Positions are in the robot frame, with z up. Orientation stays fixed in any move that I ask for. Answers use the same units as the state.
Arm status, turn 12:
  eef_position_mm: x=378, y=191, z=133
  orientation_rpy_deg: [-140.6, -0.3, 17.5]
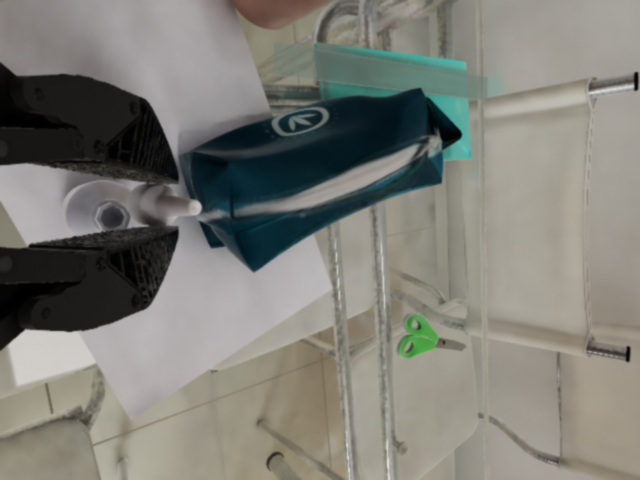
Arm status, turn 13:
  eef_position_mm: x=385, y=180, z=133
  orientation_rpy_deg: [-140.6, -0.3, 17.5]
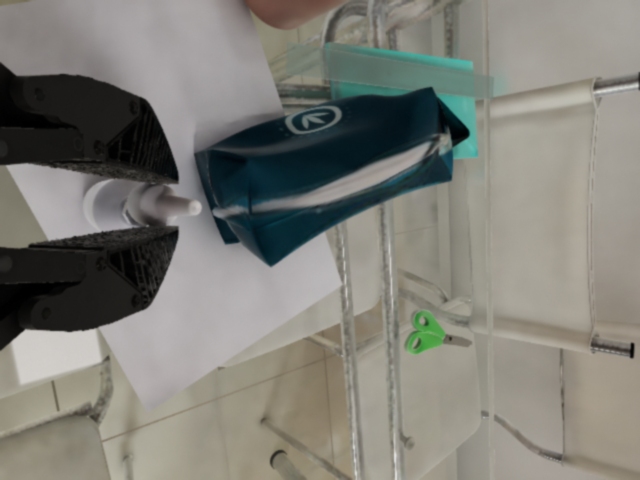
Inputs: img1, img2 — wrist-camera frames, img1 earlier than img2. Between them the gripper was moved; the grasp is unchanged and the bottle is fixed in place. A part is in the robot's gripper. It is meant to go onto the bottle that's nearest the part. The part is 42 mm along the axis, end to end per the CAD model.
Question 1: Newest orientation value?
[-140.6, -0.3, 17.5]
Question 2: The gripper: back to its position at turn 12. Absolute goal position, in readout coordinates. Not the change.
x=378, y=191, z=133
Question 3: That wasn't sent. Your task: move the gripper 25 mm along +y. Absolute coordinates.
x=385, y=205, z=133
